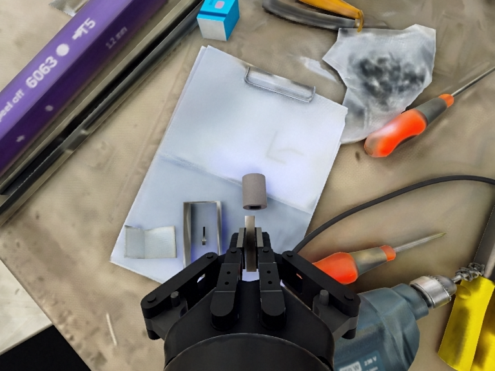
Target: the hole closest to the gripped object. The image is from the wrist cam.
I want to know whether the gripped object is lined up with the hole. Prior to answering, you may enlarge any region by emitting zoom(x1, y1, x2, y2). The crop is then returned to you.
zoom(200, 170, 300, 270)
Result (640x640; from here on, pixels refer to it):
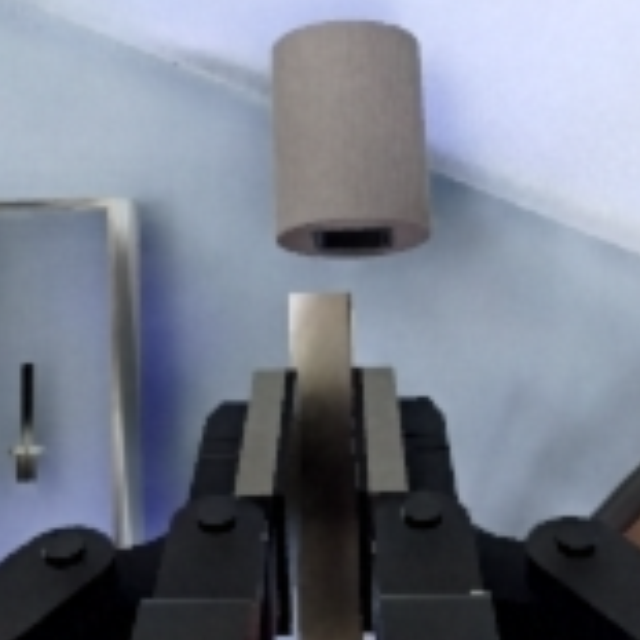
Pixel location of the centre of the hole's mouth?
(353, 239)
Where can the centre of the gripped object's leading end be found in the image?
(321, 298)
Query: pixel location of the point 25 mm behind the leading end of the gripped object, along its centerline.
(326, 452)
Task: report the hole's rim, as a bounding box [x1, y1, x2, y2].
[319, 228, 386, 248]
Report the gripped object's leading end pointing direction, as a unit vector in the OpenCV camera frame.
[-0.03, -0.93, 0.36]
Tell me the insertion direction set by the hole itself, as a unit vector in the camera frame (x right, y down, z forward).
[-0.03, -0.93, 0.37]
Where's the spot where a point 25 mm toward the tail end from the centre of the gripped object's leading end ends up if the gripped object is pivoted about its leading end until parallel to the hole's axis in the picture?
(327, 452)
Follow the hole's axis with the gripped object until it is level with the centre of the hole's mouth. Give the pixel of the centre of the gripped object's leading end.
(319, 235)
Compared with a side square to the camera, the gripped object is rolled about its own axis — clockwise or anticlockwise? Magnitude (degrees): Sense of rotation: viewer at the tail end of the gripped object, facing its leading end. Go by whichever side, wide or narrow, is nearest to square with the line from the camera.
Unclear from this view: somewhere between 16° clockwise and 16° anticlockwise. A closer look or another angle would help.
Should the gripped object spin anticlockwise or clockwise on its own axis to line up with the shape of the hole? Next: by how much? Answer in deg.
Hard to tell from this view: probably between 12° clockwise and 20° anticlockwise. A closer look or another angle would help.
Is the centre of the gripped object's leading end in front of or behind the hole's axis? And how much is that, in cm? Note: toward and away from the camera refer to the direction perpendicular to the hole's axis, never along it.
Can't tell exactly from this view: probably between 1.1 cm in front and 0.1 cm behind. I'd look again from closer, or from another side.
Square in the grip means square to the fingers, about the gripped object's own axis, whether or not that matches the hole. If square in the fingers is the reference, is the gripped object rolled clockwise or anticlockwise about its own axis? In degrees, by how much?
Hard to tell from this view: probably between 5° clockwise and 27° anticlockwise. I'd look again from closer, or from another side.
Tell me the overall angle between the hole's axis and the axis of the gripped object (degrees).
1
